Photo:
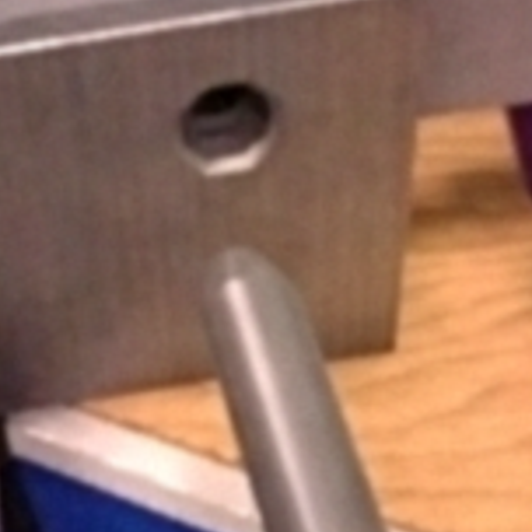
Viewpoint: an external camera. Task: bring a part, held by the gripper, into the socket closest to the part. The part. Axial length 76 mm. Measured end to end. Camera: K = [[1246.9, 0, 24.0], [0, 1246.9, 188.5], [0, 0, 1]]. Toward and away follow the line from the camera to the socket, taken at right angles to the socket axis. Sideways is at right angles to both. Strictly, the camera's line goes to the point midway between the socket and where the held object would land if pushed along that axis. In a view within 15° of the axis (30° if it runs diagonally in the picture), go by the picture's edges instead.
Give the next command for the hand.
Swing the part's back end 10 deg towards the camera, pivoting on its leading end. Shift the part 0.4 cm right and 0.4 cm away from the camera. Then slide it straight in.
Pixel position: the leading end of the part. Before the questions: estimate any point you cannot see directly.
(231, 261)
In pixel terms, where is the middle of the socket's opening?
(229, 127)
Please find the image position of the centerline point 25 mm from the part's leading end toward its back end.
(322, 524)
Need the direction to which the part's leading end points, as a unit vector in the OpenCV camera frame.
[-0.15, -0.73, 0.66]
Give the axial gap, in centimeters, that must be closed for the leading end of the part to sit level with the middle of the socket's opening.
2.3 cm
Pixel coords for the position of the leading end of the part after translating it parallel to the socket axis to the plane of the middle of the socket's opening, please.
(179, 112)
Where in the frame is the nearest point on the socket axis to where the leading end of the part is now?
(288, 276)
